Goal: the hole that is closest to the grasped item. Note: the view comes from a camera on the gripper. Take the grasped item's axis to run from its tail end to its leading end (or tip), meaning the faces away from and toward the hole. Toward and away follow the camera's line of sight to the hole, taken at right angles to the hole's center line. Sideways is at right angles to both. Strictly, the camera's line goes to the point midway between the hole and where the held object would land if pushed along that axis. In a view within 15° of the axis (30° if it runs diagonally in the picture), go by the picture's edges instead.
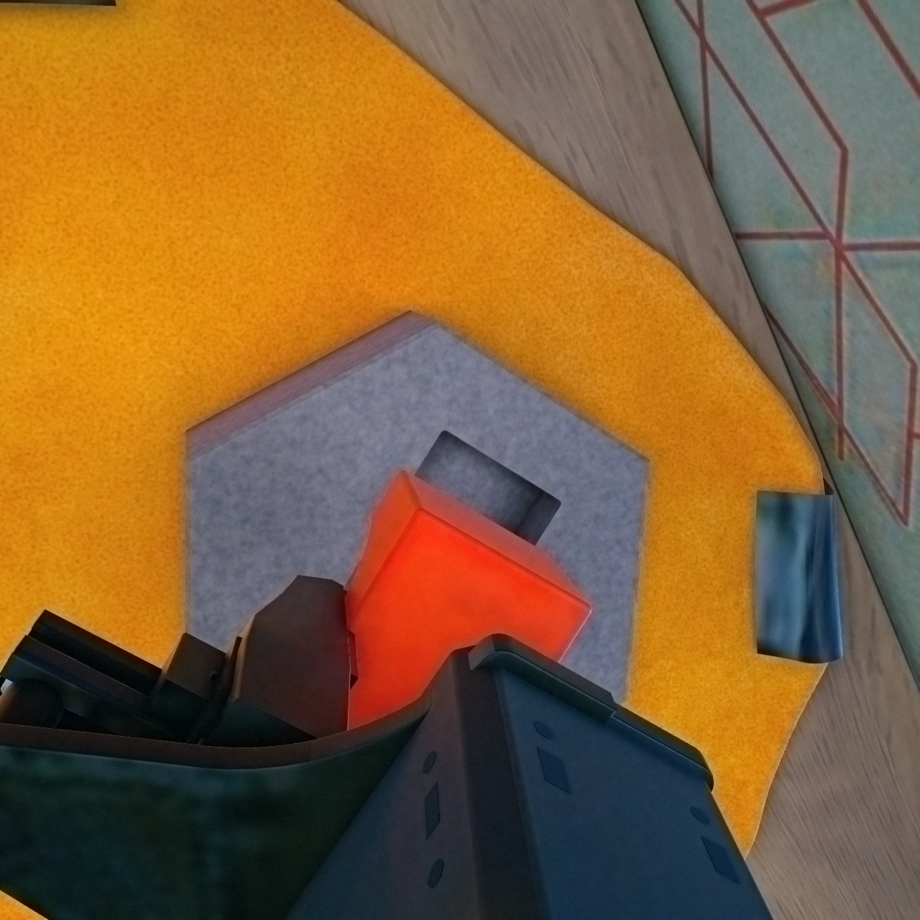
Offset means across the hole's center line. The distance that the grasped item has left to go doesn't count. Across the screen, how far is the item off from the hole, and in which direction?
12.3 mm to the left
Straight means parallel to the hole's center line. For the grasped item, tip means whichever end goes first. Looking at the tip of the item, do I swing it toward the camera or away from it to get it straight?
Toward
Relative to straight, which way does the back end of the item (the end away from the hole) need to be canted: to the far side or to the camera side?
Far side
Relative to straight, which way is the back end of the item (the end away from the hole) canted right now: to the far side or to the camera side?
Camera side
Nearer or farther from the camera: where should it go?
farther
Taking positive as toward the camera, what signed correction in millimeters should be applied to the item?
-6.7 mm
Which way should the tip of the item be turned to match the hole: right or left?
Left
